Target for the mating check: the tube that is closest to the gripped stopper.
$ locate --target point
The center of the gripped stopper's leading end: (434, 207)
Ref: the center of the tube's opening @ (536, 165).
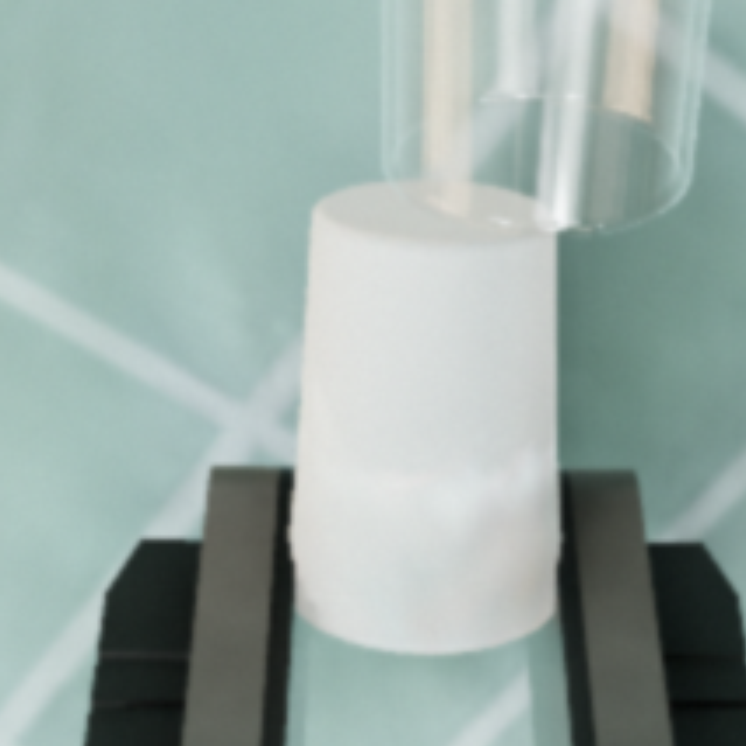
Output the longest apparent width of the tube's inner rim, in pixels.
282

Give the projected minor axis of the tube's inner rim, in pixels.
126

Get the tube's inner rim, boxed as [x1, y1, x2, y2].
[395, 106, 677, 233]

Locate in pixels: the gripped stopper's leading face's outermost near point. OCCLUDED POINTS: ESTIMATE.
(430, 241)

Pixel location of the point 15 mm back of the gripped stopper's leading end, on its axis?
(428, 422)

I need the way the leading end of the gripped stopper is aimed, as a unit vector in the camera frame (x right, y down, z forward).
[0.04, -0.89, -0.45]

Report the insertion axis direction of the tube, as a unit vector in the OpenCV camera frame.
[0.03, -0.78, -0.63]

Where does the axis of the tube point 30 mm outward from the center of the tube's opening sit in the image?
(516, 538)

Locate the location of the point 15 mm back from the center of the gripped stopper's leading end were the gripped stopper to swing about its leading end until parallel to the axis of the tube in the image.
(431, 401)

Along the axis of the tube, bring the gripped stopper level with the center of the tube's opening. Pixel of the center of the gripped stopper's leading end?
(435, 163)

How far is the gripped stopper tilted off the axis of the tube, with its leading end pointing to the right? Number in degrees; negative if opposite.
0

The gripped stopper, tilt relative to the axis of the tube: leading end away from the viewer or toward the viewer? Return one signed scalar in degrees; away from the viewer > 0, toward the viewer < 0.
12

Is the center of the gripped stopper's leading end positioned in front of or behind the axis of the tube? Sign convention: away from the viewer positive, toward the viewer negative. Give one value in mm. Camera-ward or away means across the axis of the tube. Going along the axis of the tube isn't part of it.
0
